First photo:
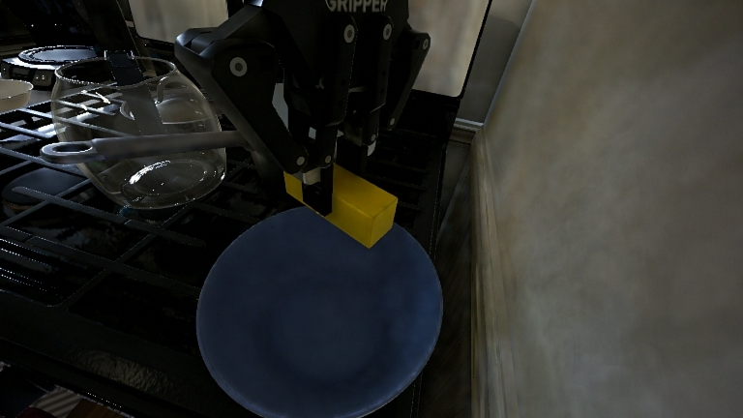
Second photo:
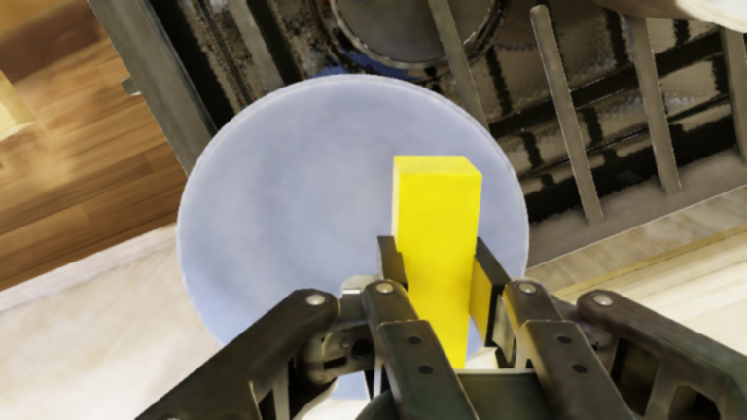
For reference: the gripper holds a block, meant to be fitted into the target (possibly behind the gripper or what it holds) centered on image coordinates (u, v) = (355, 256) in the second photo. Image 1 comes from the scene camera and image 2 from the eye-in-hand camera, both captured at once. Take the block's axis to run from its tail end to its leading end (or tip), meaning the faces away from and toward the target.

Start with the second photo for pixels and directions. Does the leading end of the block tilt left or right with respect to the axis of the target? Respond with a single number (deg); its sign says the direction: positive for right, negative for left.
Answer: 1
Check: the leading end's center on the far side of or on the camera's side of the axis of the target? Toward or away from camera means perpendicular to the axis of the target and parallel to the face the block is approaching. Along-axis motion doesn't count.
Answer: Camera's side
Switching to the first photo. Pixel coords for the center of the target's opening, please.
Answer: (328, 278)
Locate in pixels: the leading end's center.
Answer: (336, 209)
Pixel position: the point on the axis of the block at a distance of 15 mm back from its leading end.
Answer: (337, 193)
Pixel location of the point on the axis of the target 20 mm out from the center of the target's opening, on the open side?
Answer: (328, 261)
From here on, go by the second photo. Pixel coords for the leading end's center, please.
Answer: (423, 256)
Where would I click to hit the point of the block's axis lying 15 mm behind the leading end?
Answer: (429, 273)
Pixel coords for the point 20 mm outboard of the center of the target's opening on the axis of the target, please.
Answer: (356, 274)
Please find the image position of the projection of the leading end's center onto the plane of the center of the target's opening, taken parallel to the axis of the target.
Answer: (410, 221)
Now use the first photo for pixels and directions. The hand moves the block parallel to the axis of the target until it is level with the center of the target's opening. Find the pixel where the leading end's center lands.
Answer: (335, 246)
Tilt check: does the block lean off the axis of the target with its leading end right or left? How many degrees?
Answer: 1° right
